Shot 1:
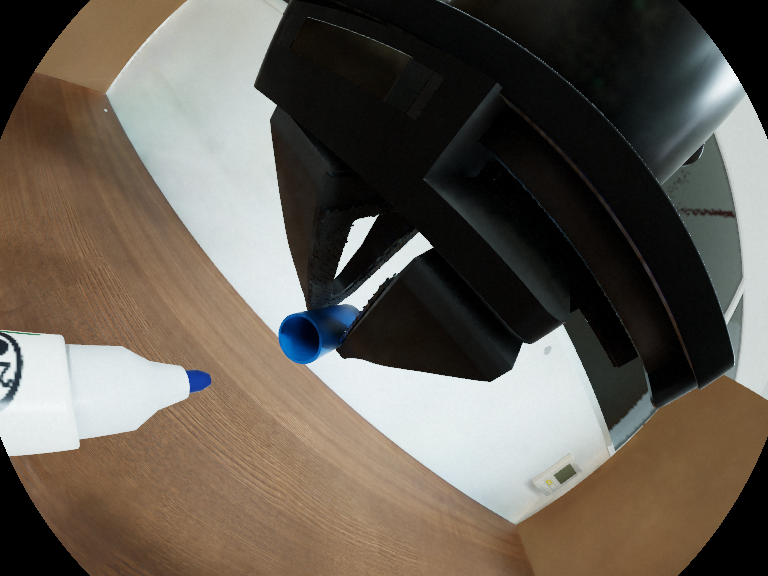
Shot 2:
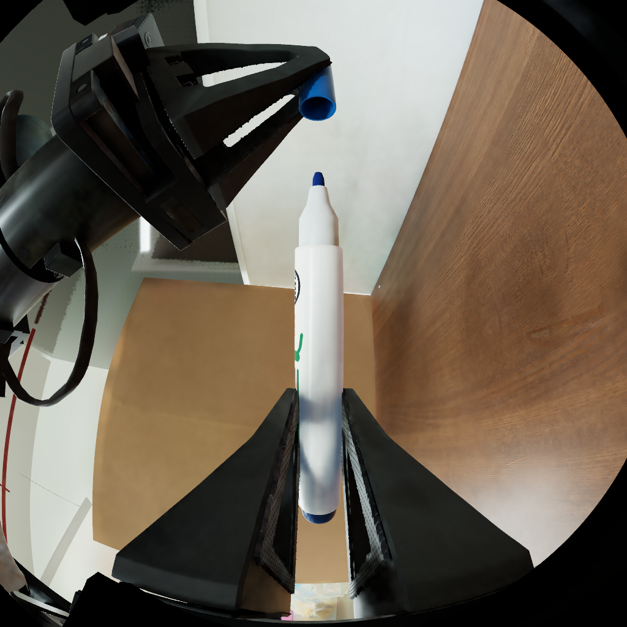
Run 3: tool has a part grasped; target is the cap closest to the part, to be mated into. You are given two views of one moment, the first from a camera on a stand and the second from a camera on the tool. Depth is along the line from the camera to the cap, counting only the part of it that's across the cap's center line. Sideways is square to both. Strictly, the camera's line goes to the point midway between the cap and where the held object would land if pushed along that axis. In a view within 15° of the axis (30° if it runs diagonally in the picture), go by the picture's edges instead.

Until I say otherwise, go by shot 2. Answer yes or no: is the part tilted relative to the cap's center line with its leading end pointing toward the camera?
yes

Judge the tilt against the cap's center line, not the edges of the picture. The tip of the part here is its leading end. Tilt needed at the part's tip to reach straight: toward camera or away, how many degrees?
Away, 11°

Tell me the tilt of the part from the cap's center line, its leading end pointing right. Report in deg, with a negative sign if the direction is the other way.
1

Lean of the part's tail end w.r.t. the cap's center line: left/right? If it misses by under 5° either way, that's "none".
none

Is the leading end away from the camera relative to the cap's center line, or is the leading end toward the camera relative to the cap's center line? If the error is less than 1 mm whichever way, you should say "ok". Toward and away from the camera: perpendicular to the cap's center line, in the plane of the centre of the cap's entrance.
toward

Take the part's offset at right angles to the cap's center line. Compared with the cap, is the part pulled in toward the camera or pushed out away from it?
Pulled in

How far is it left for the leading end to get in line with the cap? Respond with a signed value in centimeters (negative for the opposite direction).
-0.03
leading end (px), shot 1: (210, 378)
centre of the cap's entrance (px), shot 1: (299, 339)
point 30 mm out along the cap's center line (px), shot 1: (225, 365)
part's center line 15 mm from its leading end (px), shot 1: (138, 387)
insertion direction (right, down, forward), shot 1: [0.25, -0.03, 0.97]
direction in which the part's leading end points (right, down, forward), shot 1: [0.36, 0.11, 0.93]
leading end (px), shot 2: (318, 171)
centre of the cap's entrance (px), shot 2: (317, 108)
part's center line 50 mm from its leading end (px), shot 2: (319, 318)
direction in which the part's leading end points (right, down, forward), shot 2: [0.00, -1.00, -0.05]
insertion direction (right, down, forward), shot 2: [-0.01, -0.99, 0.14]
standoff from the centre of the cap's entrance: 3.58 cm
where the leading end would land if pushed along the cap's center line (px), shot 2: (316, 105)
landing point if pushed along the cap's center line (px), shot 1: (303, 342)
